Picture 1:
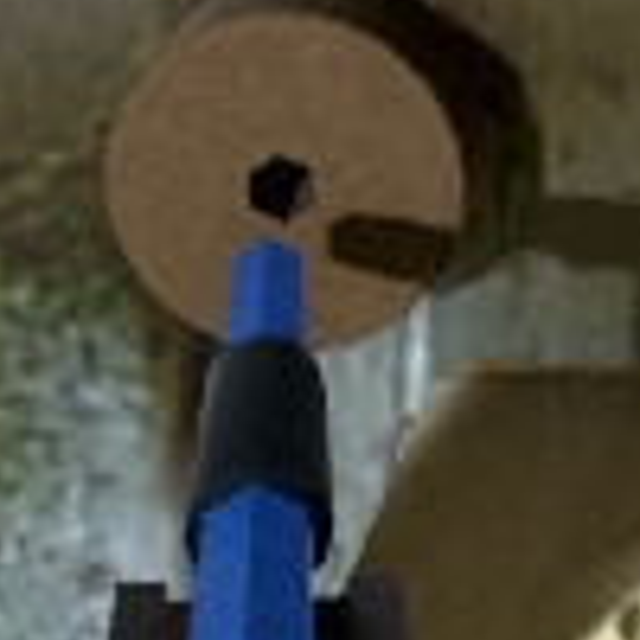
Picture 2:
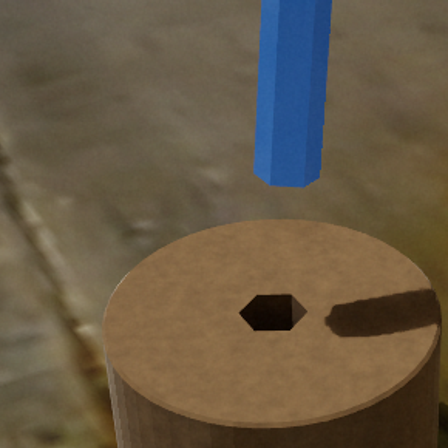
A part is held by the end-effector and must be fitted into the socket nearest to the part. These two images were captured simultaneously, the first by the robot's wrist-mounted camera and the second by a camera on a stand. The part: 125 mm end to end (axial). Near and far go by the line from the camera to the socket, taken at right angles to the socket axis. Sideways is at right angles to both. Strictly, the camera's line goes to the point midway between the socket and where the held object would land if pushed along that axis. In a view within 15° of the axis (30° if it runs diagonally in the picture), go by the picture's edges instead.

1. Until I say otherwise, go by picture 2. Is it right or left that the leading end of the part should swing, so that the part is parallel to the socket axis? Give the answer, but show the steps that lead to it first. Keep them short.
Leading end at (286, 175)
20 mm back along its center line: (294, 39)
If it were straight, that would be at (281, 48)
The difference has a component of 13.8 px right
At about 7.45 px/mm, that's 13.8 / 7.45 = 1.9 mm
Its back end leans asin(1.9 / 20) = 5° that way, so its leading end points left
Final answer: Right
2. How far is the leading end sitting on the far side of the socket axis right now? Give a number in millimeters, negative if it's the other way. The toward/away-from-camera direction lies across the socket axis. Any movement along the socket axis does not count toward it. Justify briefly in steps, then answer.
Picture 2: leading end at (286, 175), socket at (273, 312)
Picture 1: leading end at (269, 271), socket at (281, 189)
Let g be the gap along the axis, d the offset away from picture 2's camera, and s the offset to the right in picture 2
s ≈ 2.9 mm
In picture 2 it looks 19.3 mm out along the axis: 0.79 g + 0.61 d = 19.3
In picture 1 it looks 10.1 mm out along the axis: 0.36 g - 0.93 d - 0.01 s = 10.1
Solving: g = 25.3 mm, d = -1.1 mm
Final answer: -1.1
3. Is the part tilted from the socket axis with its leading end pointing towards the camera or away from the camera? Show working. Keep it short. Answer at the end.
If it were straight, the part would be seen about 57° from end-on
It's seen about 67° from end-on
Its back end leans 67 - 57 = 10° away from the camera, so its leading end points towards the camera
Final answer: Towards
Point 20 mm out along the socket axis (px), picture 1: (258, 239)
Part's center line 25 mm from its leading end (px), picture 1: (267, 330)
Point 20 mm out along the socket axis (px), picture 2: (267, 202)
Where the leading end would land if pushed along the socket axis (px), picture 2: (292, 315)
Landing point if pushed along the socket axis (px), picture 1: (297, 203)
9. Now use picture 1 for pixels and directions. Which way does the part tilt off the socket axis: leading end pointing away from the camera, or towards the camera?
Away
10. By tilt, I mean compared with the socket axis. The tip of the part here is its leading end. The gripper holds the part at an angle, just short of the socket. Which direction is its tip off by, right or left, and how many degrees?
Left, 5 degrees
